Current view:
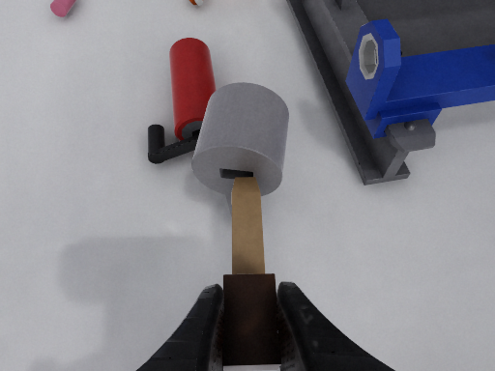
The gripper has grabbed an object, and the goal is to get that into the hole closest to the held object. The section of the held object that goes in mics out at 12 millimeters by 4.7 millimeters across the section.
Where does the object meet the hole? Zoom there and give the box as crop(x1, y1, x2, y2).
crop(180, 140, 300, 260)
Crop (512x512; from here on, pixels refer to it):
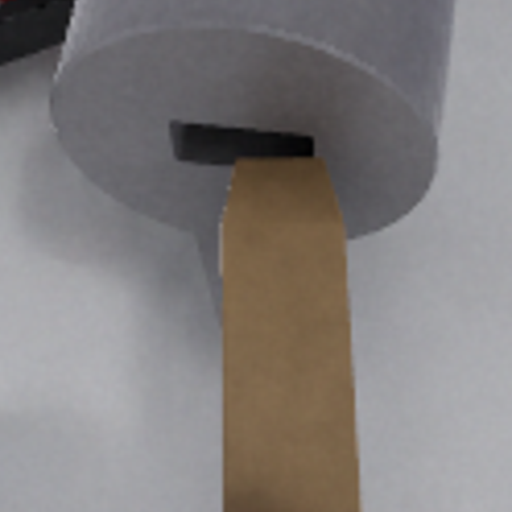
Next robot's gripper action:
Tilt the object's tail end 9° left and 4° to the far side, pivoting on its leading end. Twist it 2° counterclockwise, as seen from its tail end. Shift the object 4.0 mm left. Then push it straight in.
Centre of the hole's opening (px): [242, 148]
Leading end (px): [279, 161]
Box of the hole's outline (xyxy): [168, 120, 313, 176]
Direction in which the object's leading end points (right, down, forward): [-0.03, -0.82, 0.57]
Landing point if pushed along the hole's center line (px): [281, 151]
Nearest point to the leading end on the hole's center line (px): [240, 159]
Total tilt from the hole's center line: 10°
